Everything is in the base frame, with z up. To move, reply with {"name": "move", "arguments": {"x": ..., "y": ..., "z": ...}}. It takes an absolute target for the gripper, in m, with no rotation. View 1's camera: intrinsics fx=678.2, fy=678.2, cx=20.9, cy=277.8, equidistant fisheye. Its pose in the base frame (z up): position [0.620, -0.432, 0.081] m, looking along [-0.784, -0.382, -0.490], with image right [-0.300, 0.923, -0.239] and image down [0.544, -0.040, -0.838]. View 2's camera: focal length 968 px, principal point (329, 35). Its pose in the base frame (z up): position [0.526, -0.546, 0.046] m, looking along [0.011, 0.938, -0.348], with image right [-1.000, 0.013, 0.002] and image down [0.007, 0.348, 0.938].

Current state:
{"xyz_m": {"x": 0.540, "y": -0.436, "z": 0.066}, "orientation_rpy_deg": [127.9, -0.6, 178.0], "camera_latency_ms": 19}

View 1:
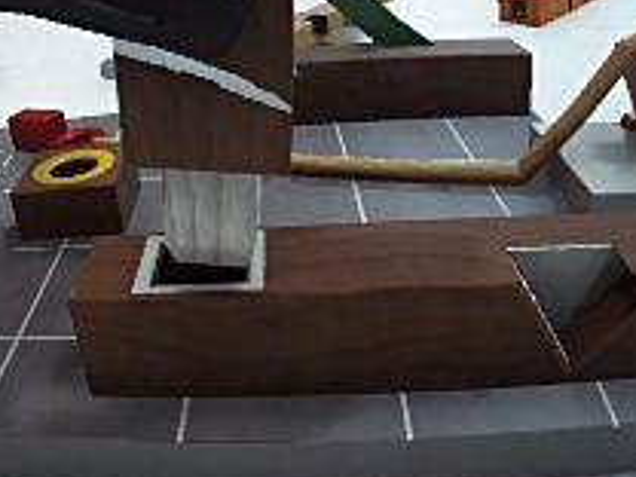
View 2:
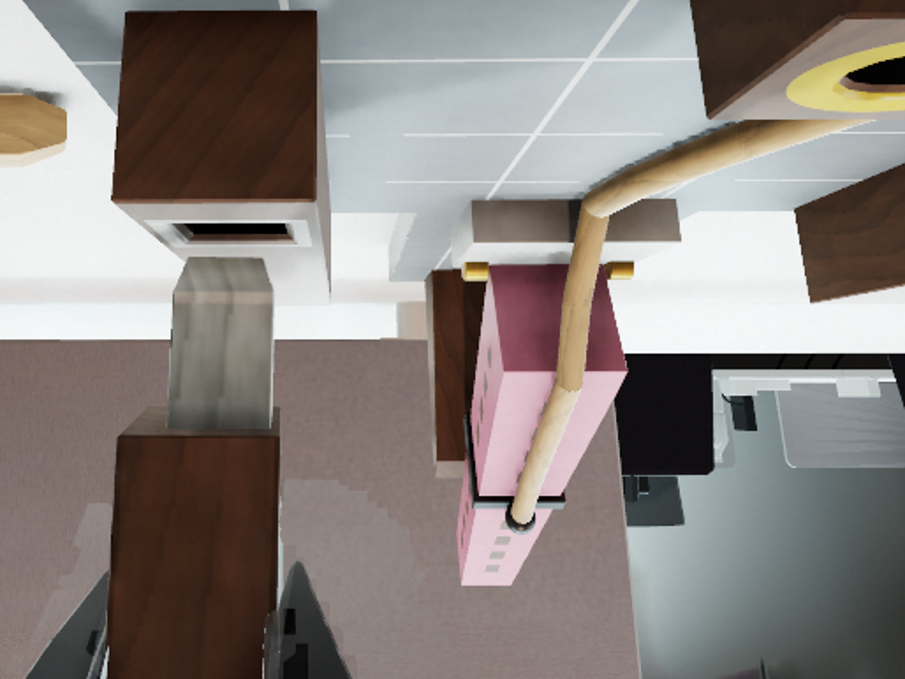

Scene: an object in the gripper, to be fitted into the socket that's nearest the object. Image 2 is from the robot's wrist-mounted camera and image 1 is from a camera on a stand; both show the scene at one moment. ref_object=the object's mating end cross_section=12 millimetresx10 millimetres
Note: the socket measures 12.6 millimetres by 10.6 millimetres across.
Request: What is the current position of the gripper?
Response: {"x": 0.540, "y": -0.436, "z": 0.066}
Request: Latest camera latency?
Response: 19 ms
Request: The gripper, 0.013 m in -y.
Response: {"name": "move", "arguments": {"x": 0.540, "y": -0.449, "z": 0.066}}
